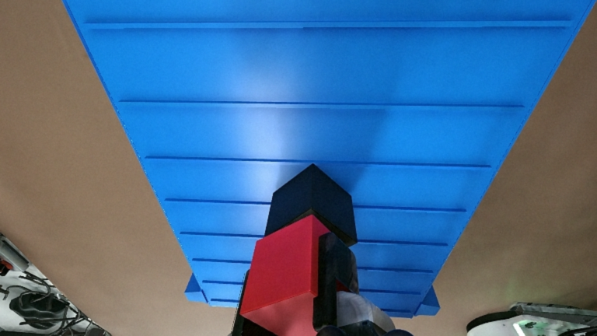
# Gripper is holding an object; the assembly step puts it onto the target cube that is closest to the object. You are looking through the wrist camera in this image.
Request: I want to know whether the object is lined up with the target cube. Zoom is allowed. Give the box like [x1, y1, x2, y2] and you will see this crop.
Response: [210, 156, 390, 336]
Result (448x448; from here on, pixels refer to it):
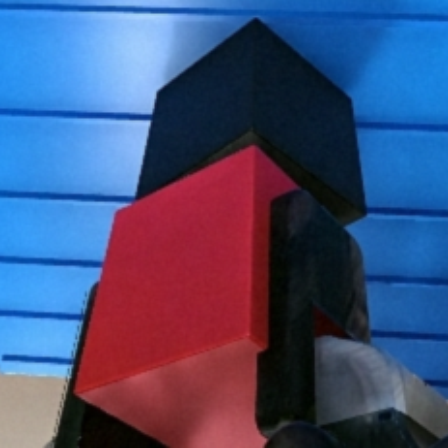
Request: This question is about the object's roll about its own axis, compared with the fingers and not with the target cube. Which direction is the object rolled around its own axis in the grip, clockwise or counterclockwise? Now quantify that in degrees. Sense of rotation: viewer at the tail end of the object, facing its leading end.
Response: clockwise, 2 degrees
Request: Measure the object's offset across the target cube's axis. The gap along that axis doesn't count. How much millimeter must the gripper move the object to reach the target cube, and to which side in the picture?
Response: 3 mm to the right
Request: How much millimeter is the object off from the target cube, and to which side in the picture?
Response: 3 mm to the left
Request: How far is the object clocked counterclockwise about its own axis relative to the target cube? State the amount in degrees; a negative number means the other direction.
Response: -7
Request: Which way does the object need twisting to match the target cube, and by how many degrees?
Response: Counterclockwise, 7°
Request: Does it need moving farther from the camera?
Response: Yes.
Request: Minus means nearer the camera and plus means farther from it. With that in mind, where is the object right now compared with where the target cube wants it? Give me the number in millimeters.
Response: -2 mm
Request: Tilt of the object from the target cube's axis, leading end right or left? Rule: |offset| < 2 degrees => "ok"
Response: ok
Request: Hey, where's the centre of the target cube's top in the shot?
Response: [249, 210]
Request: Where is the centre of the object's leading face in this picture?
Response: [236, 225]
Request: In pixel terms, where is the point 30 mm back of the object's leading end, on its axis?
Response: [228, 379]
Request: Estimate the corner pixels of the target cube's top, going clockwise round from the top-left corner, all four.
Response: [131, 204], [251, 127], [369, 216], [247, 277]
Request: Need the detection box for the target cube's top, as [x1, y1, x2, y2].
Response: [131, 127, 369, 277]
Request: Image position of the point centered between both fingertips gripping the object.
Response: [233, 261]
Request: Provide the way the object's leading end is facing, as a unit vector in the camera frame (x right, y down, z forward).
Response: [0.06, -0.61, 0.79]
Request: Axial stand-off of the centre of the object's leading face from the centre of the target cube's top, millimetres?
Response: 5 mm
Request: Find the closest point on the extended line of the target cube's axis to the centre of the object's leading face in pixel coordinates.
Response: [248, 231]
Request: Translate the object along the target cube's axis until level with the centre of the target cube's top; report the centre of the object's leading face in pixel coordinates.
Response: [237, 204]
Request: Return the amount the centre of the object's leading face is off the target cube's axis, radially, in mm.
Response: 3 mm
